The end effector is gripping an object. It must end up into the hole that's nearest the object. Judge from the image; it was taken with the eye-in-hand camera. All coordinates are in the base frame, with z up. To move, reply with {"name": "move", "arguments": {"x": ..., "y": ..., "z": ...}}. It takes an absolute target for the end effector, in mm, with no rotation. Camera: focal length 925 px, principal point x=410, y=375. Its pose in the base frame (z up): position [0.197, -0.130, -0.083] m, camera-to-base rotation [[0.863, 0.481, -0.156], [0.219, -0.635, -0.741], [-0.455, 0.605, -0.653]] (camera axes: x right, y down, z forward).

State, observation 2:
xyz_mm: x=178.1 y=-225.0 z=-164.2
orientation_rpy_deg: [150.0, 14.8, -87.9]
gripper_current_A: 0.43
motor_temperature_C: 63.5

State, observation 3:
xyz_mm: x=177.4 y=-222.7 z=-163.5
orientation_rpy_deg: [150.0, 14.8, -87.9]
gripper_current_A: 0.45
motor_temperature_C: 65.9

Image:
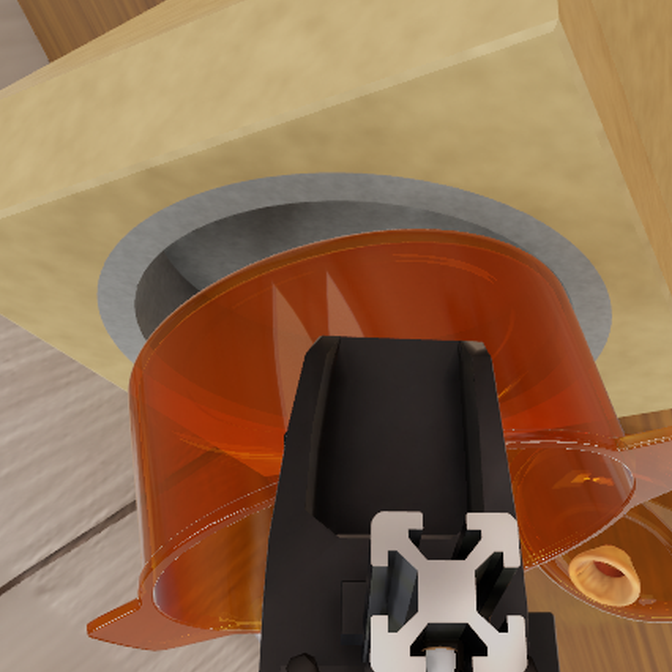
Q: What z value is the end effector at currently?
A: -163.5 mm
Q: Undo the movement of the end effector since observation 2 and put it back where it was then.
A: {"name": "move", "arguments": {"x": 178.1, "y": -225.0, "z": -164.2}}
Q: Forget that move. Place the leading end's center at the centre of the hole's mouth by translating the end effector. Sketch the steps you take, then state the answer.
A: Now at x=177.4 y=-222.7 z=-163.5
Move by x=-4.6 y=-9.2 z=-13.0
x: 177.4 - 4.6 = 172.8
y: -222.7 - 9.2 = -231.9
z: -163.5 - 13.0 = -176.5
Answer: {"name": "move", "arguments": {"x": 172.8, "y": -231.9, "z": -176.5}}
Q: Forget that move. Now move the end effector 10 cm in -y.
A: {"name": "move", "arguments": {"x": 177.4, "y": -322.7, "z": -163.5}}
